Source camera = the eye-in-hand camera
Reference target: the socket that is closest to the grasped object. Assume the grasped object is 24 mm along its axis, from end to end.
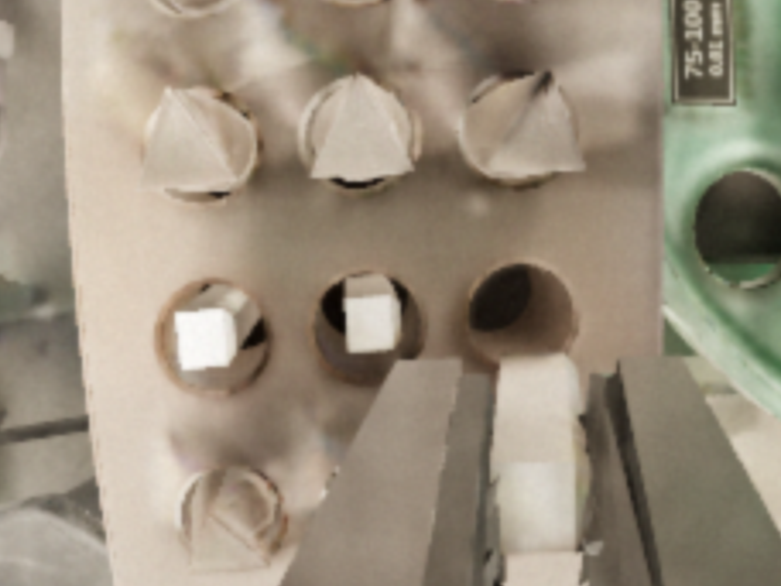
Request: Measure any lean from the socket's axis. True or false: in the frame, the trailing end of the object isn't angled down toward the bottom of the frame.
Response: False

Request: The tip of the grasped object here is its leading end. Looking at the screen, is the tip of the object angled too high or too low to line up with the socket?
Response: Too high

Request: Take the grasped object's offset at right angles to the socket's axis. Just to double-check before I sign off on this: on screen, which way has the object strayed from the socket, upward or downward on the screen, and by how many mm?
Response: Downward, 1.8 mm

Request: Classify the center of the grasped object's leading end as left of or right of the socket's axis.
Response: left

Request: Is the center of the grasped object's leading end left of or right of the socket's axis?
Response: left

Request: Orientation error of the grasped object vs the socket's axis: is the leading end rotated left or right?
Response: right

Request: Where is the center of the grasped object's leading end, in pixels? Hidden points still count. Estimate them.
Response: (539, 387)

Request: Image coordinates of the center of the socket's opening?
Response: (522, 316)

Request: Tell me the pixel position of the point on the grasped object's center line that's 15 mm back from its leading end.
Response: (540, 455)

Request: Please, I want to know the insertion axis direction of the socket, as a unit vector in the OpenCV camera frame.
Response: [-0.18, -0.30, 0.94]

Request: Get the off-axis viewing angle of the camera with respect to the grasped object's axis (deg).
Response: 18

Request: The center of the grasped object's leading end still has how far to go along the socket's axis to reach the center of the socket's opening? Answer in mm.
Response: Unclear when looking along the axis: about 21 to 34 mm. A side view would settle it.

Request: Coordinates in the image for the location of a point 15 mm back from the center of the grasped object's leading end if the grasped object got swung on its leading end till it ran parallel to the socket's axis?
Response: (580, 431)

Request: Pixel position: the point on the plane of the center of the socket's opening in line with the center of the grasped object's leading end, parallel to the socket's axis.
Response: (489, 334)

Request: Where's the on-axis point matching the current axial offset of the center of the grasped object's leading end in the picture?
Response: (582, 364)

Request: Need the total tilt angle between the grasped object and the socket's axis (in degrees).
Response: 12
